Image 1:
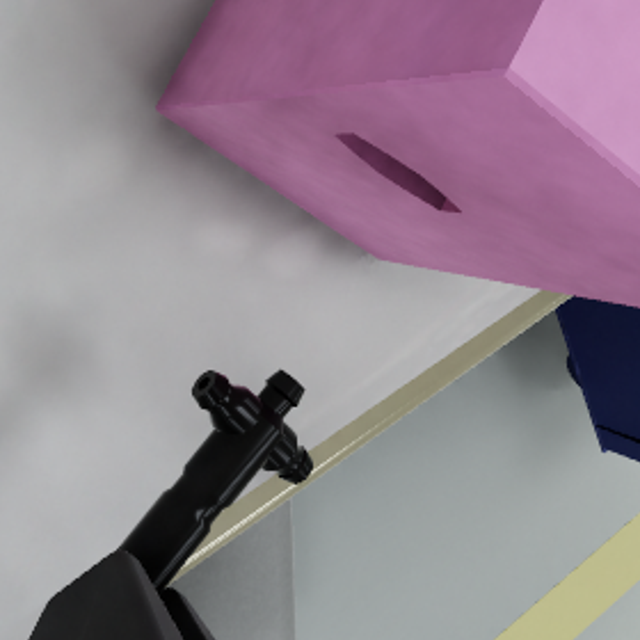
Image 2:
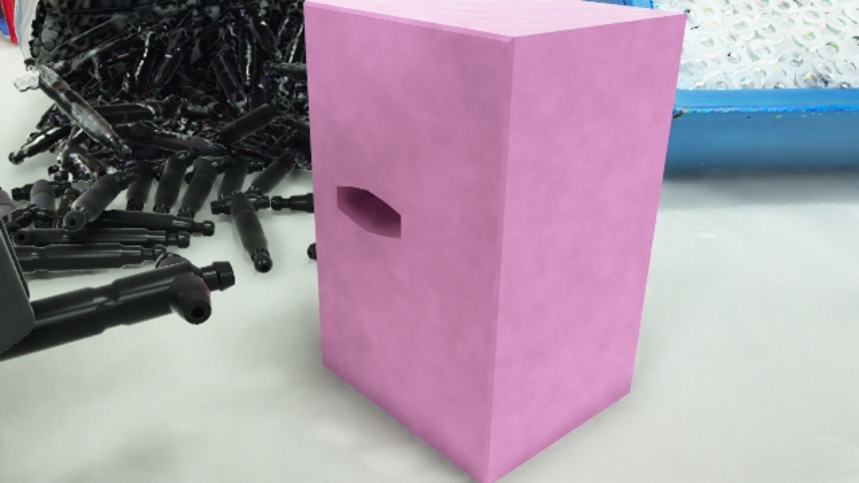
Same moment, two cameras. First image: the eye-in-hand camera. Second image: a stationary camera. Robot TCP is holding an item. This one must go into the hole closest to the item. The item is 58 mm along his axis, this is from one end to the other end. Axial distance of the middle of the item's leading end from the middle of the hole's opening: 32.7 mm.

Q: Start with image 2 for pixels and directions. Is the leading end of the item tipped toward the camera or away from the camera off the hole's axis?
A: toward
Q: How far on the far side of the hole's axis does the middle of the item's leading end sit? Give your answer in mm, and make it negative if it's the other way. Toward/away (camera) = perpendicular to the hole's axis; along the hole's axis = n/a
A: -0.3
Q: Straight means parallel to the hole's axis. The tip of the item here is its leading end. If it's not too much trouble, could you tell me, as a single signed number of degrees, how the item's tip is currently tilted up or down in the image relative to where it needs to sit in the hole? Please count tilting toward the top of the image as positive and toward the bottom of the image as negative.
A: -2.2°
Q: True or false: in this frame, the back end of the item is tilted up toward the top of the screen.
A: True
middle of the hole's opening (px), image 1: [398, 173]
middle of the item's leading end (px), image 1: [292, 379]
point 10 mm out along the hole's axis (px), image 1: [367, 234]
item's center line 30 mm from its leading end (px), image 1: [156, 549]
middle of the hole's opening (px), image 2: [367, 211]
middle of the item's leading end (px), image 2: [231, 272]
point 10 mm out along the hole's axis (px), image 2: [327, 222]
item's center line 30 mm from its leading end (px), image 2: [52, 321]
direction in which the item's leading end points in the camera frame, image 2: [0.86, -0.25, 0.44]
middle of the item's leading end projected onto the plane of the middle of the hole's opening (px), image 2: [373, 227]
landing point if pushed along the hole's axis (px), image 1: [395, 180]
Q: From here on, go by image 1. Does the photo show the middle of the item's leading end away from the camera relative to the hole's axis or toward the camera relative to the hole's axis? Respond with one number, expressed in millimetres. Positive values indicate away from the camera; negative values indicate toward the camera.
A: +3.7
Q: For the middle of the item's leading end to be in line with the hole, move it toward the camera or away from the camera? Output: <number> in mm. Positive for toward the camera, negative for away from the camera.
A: +3.7
